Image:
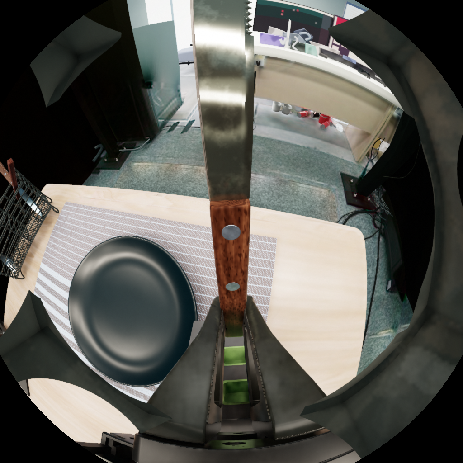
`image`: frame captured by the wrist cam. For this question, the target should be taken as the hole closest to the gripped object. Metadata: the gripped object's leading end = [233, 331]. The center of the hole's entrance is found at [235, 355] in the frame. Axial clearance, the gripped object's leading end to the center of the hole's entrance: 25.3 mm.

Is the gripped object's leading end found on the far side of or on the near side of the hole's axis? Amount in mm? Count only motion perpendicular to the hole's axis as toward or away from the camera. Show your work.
Leading end at [233, 331], hole at [235, 355]
Gap along the axis ≈ 25.3 mm
Pushed straight in, it lands at [234, 353]
Its miss has a component of 1.6 px to the far side
Scale that way ≈ 0.92 px/mm
Offset = 1.6 / 0.92 = 1.7 mm
=> far side, 1.7 mm
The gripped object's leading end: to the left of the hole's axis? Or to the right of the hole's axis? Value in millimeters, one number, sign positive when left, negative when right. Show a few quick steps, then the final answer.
Leading end at [233, 331], hole at [235, 355]
Gap along the axis ≈ 25.3 mm
Pushed straight in, it lands at [234, 353]
Its miss has a component of 0.2 px left
Scale that way ≈ 1.3 px/mm
Offset = 0.2 / 1.3 = 0.2 mm
=> +0.2
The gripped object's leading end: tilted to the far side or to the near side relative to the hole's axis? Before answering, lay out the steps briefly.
If it were straight, the gripped object would be seen about 48° from end-on
It's seen about 21° from end-on
Its rear end leans 48 - 21 = 27° to the near side, so its leading end points to the far side
=> far side
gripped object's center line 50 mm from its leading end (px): [232, 293]
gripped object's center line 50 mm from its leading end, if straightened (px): [231, 266]
